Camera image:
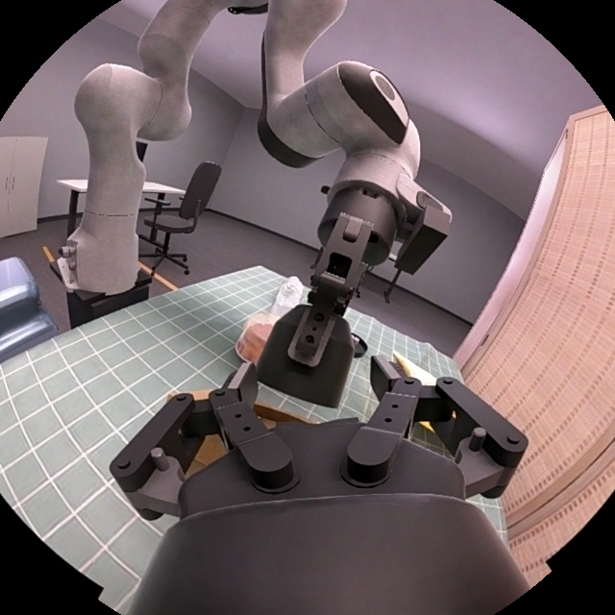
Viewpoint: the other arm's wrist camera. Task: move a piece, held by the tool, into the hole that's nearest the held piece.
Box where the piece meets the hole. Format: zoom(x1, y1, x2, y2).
zoom(200, 310, 380, 490)
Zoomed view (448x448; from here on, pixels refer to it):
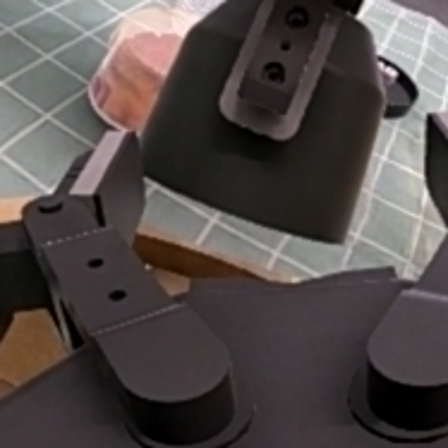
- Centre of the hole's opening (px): (194, 272)
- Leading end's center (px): (235, 204)
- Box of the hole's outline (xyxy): [78, 226, 309, 321]
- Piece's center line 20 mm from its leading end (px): (256, 148)
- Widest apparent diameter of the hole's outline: 244 px
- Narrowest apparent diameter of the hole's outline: 52 px
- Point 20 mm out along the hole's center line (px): (214, 215)
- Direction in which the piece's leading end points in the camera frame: [-0.35, 0.91, -0.24]
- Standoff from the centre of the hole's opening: 0.0253 m
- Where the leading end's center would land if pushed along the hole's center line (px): (210, 273)
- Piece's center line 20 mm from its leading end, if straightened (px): (255, 147)
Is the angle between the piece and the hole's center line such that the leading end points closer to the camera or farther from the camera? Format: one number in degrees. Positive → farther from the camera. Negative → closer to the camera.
0
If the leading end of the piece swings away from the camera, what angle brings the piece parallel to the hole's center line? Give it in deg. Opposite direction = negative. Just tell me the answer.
0
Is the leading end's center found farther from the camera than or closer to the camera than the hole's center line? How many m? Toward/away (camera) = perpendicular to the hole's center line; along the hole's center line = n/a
Can't tell exactly from this view: somewhere between 0.0040 m closer and 0.0120 m farther. I'd look again from closer, or from another side.
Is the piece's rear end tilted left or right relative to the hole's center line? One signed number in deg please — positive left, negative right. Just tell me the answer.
-1
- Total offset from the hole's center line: 0.0085 m
